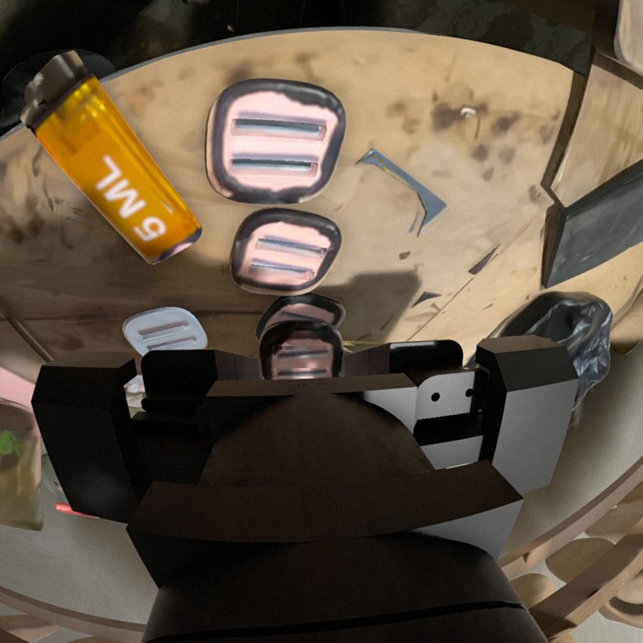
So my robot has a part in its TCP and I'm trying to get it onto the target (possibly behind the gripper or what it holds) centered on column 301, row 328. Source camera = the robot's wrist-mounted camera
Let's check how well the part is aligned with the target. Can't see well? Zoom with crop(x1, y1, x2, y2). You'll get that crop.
crop(220, 280, 370, 430)
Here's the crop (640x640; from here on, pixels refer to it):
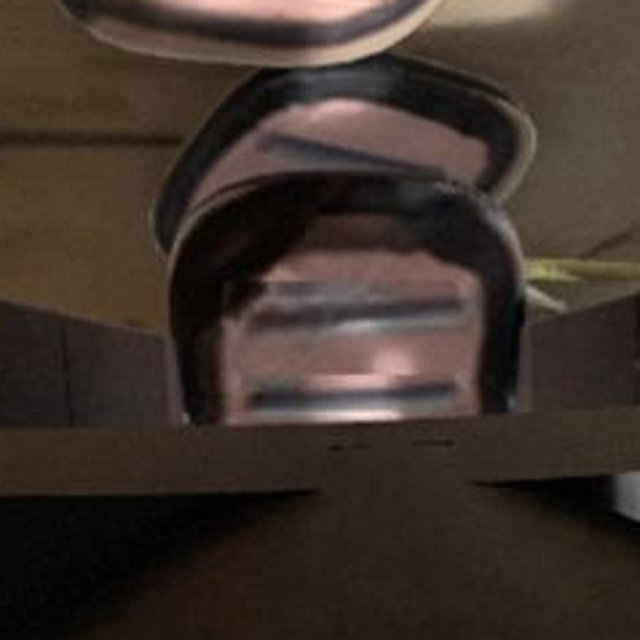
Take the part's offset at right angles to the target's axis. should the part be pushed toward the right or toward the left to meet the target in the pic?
toward the right
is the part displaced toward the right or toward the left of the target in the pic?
toward the left
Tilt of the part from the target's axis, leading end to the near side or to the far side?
Far side
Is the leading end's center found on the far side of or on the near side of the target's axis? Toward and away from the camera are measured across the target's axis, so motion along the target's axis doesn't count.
Far side
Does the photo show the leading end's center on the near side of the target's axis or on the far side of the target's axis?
Far side
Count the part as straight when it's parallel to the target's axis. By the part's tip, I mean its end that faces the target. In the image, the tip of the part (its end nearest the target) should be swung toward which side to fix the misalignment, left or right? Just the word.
left
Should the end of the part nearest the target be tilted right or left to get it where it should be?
left
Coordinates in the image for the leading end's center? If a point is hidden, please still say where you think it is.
(347, 318)
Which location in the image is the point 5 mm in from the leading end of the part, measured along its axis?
(347, 340)
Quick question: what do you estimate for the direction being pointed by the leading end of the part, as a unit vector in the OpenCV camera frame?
[-0.06, -0.47, 0.88]
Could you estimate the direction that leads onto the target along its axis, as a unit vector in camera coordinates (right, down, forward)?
[-0.22, -0.79, 0.57]
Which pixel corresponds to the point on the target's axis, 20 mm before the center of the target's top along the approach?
(378, 338)
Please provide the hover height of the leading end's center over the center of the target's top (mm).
11
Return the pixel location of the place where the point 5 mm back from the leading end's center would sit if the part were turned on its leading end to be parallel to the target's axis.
(354, 351)
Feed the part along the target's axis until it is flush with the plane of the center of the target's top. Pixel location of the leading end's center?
(331, 245)
